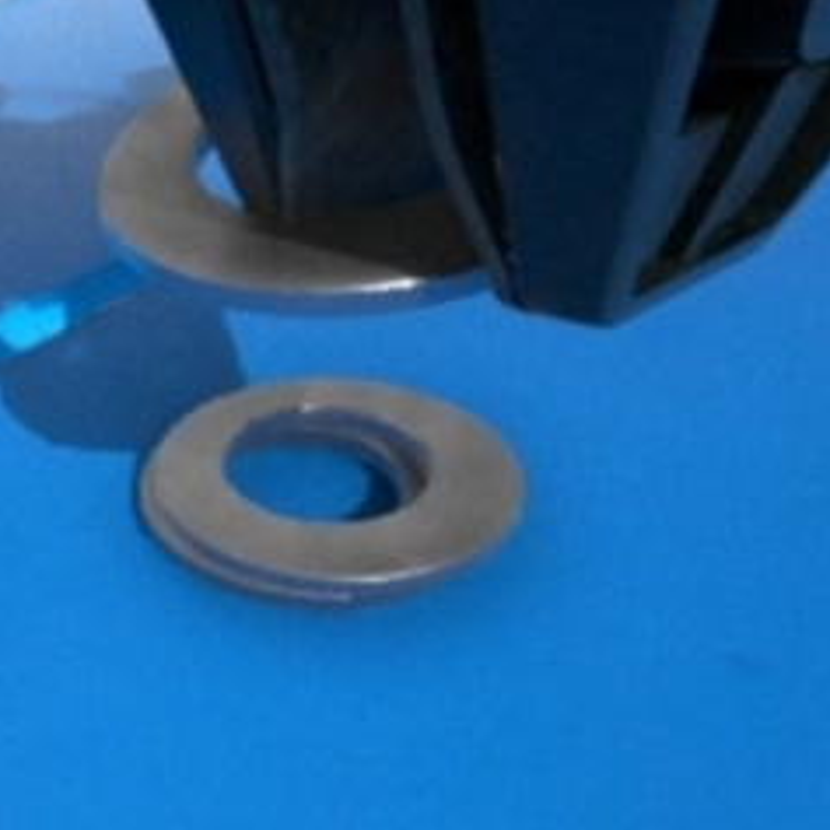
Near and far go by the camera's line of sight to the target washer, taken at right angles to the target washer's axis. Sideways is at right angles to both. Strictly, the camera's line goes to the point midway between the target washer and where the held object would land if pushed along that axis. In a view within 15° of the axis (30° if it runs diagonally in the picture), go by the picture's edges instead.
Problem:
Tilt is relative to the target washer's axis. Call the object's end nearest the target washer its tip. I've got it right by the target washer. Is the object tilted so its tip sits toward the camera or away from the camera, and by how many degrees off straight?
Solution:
Tip away from the camera, 13°
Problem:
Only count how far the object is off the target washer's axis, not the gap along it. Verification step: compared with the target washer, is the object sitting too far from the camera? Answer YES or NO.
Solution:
NO
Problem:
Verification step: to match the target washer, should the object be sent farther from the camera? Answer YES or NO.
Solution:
YES
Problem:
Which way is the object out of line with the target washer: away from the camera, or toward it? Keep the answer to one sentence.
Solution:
It is out of line toward the camera.
